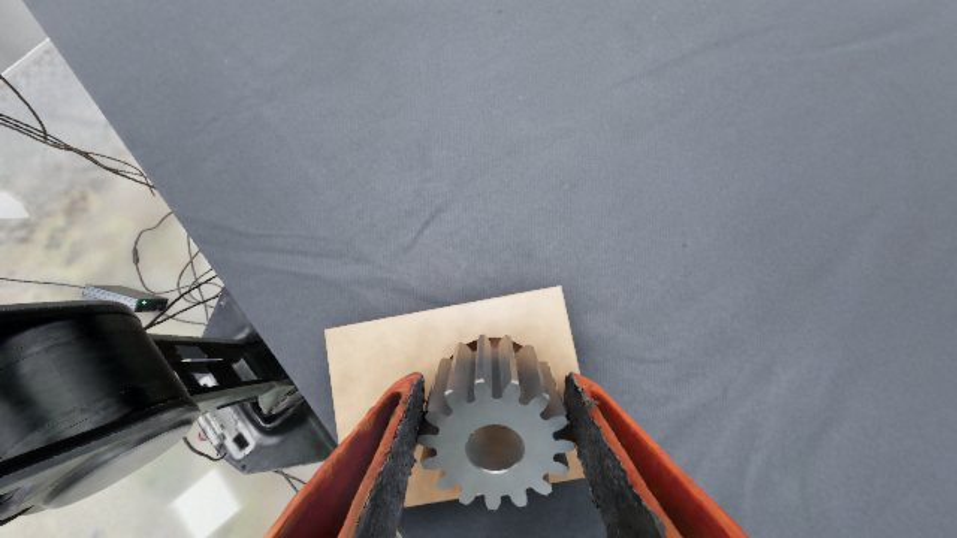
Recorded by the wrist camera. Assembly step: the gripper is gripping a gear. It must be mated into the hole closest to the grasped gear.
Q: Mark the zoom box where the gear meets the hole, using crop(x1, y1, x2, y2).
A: crop(370, 230, 660, 520)
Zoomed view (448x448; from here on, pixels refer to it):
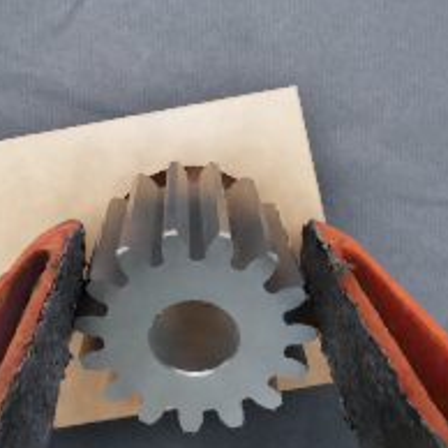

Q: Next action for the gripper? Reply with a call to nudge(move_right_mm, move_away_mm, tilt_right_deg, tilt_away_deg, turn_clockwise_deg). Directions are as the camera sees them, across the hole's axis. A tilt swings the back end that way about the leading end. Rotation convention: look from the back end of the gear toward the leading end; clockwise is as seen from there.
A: nudge(0.0, 5.6, -1, -19, 0)
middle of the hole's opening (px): (191, 254)
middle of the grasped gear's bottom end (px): (191, 244)
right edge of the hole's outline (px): (280, 255)
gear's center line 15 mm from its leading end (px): (192, 293)
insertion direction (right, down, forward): [0.05, 0.10, 0.99]
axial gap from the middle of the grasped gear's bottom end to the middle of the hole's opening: 10.1 mm
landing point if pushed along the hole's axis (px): (190, 231)
